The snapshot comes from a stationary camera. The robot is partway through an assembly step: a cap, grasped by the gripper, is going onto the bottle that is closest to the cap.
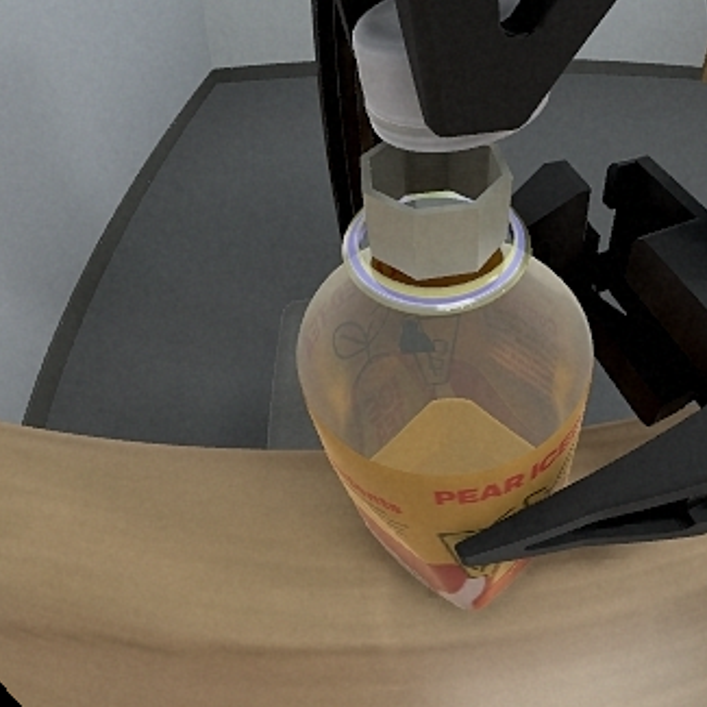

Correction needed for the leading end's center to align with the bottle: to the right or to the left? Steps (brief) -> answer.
Leading end at [458, 97], bottle at [434, 165]
Gap along the axis ≈ 5.8 mm
Pushed straight on, it lands at [457, 127]
Its miss has a component of 23.3 px to the right
Scale that way ≈ 6.19 px/mm
Offset = 23.3 / 6.19 = 3.8 mm
Answer: Left

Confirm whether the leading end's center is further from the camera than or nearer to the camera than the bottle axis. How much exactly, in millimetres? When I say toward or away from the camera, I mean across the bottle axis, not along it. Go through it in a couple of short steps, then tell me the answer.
Leading end at [458, 97], bottle at [434, 165]
Gap along the axis ≈ 5.8 mm
Pushed straight on, it lands at [457, 127]
Its miss has a component of 38.1 px further from the camera
Scale that way ≈ 3.31 px/mm
Offset = 38.1 / 3.31 = 11.5 mm
Answer: Further, 11.5 mm

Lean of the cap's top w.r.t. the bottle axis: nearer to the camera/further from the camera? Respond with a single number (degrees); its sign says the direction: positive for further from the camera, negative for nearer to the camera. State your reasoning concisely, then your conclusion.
If it were straight, the cap would be seen about 63° from end-on
It's seen about 60° from end-on
Its top leans 63 - 60 = 3° nearer to the camera, so its leading end points further from the camera
Answer: -3

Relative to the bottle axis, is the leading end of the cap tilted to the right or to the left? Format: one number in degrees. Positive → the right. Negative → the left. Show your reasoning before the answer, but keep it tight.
Leading end at [458, 97]
10 mm back along its center line: [449, 42]
If it were straight, that would be at [461, 40]
The difference has a component of 12.5 px to the left
At about 6.43 px/mm, that's 12.5 / 6.43 = 1.9 mm
Its top leans asin(1.9 / 10) = 11° that way, so its leading end points to the right
Answer: 11
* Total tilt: 12°
